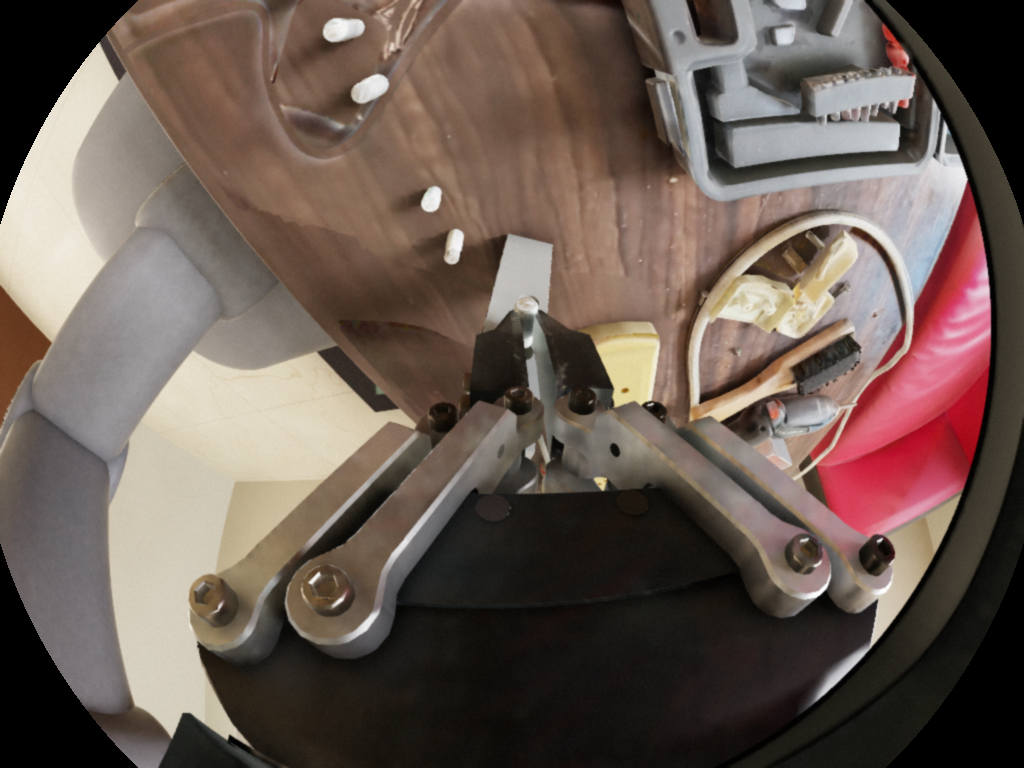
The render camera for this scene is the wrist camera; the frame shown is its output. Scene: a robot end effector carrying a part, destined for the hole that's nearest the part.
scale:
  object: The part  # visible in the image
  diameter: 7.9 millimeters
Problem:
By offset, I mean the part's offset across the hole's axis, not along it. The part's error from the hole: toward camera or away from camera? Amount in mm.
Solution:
Away from camera, 4 mm.
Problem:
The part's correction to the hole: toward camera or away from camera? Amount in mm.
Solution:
Toward camera, 4 mm.
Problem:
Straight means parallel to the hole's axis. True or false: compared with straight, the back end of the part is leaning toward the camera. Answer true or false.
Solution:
true
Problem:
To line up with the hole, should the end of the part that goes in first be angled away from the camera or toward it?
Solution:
toward
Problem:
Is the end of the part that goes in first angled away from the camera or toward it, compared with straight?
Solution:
away
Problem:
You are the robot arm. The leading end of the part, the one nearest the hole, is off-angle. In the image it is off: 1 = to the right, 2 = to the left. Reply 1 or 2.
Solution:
1
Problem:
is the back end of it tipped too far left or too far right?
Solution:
left
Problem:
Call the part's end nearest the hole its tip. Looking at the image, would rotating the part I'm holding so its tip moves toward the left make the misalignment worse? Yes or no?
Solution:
No
